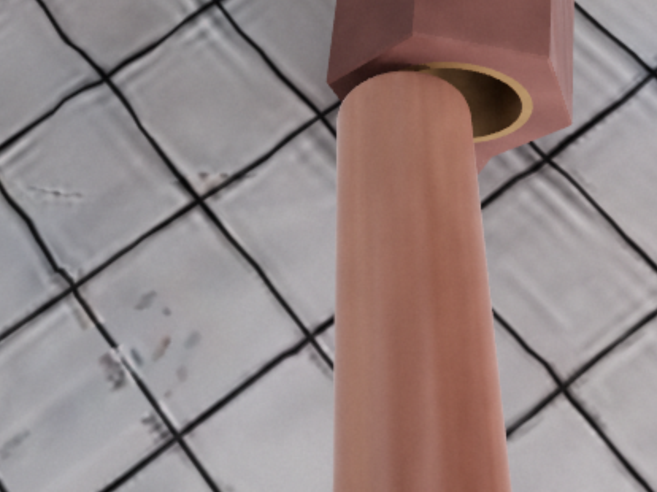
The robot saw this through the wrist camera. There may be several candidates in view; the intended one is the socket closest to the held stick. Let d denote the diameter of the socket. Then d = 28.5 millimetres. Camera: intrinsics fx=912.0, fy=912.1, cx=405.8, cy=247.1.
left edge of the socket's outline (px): (381, 100)
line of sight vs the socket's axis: 60 deg
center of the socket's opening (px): (451, 105)
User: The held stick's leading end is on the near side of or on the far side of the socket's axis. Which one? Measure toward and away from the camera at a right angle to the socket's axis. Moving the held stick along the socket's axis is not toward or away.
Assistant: near side
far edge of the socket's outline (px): (447, 138)
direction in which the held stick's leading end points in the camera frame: [-0.04, -0.80, 0.60]
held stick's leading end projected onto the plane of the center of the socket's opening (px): (406, 89)
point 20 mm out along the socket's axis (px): (445, 195)
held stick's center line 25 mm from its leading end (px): (408, 217)
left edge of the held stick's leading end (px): (337, 117)
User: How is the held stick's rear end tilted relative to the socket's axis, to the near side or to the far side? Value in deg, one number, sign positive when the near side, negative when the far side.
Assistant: +16
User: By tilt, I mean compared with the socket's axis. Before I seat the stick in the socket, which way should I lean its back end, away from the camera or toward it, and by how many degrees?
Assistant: Away from the camera, by 16 degrees.
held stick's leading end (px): (403, 117)
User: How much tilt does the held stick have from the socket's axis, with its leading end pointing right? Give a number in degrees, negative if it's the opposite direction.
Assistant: -6
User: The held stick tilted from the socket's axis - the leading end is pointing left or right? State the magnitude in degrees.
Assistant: left, 6 deg
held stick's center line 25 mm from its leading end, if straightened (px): (393, 235)
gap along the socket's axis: 6.2 mm
